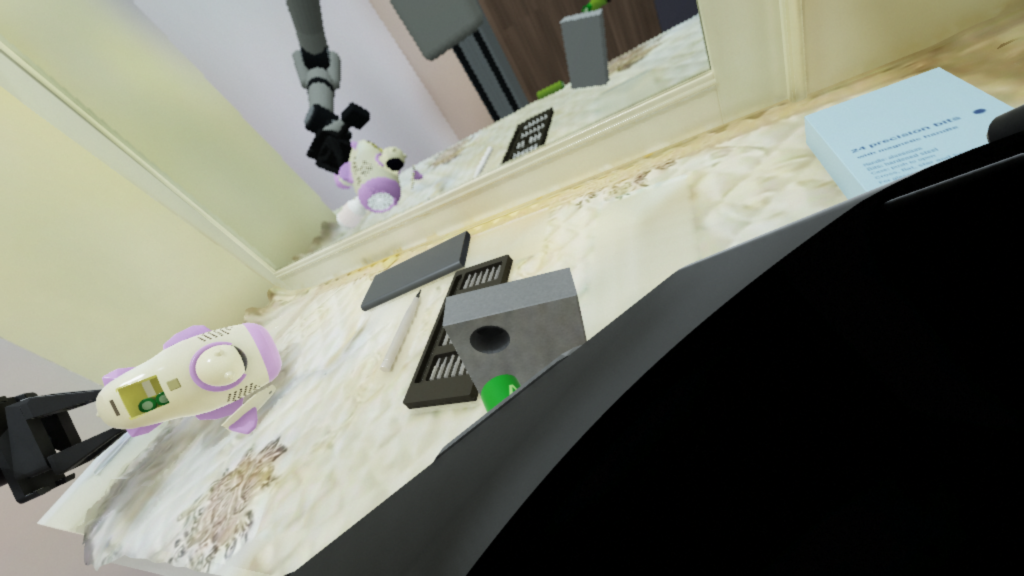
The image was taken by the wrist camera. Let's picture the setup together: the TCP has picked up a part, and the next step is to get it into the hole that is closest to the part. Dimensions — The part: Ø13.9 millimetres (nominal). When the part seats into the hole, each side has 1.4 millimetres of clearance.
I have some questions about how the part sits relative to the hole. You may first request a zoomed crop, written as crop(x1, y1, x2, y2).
crop(420, 270, 570, 420)
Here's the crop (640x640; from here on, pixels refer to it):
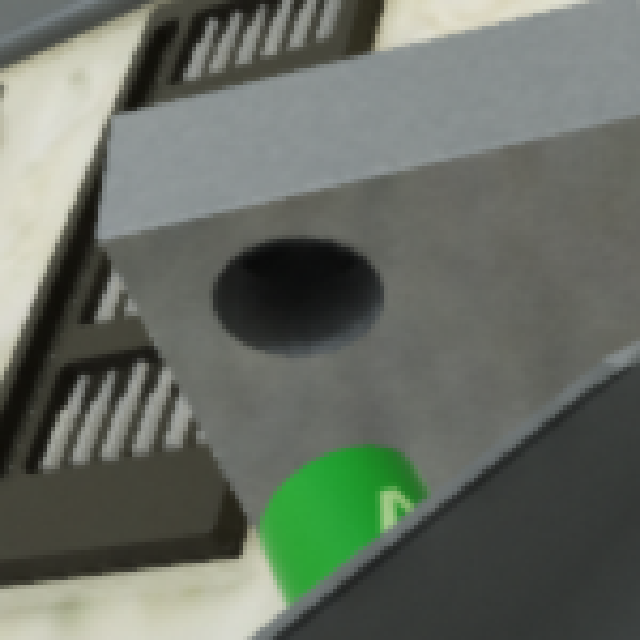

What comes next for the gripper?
Swing the part's tail end 19 degrees to the left and 7 degrees further from the camera, pivoting on its leading end. Shift the part 3.0 mm to the left and 7.7 mm further from the camera. Then slide it straight in.

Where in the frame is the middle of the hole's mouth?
(298,299)

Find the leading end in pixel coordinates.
(335,501)

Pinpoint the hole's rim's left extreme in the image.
(212,301)

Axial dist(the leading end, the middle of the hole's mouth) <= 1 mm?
no

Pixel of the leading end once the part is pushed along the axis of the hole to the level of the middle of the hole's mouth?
(328,241)
